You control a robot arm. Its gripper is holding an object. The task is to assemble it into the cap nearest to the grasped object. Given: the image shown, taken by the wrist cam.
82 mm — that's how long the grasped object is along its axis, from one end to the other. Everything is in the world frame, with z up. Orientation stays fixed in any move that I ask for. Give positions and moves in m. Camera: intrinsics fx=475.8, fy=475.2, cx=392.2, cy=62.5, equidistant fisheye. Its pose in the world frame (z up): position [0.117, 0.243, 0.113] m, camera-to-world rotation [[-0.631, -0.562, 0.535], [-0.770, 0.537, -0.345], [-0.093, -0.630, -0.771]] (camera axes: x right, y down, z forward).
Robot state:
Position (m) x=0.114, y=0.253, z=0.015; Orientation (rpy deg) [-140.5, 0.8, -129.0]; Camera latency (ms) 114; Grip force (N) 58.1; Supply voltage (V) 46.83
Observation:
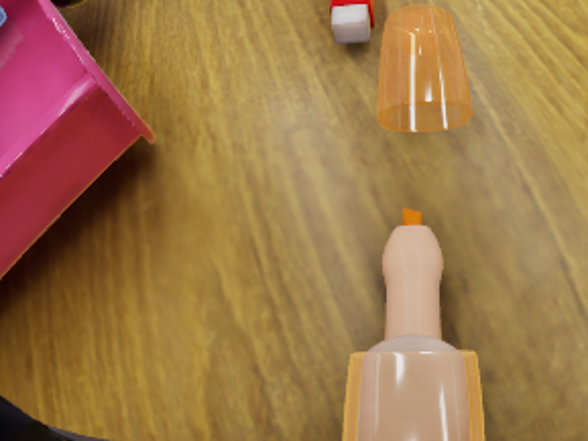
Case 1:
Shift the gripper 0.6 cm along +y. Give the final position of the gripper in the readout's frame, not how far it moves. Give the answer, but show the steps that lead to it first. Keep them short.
Now at x=0.114, y=0.253, z=0.015
Move by x=0.000, y=0.006, z=0.000
x: 0.114 + 0.000 = 0.114
y: 0.253 + 0.006 = 0.259
z: 0.015 + 0.000 = 0.015
Final answer: x=0.114, y=0.259, z=0.015
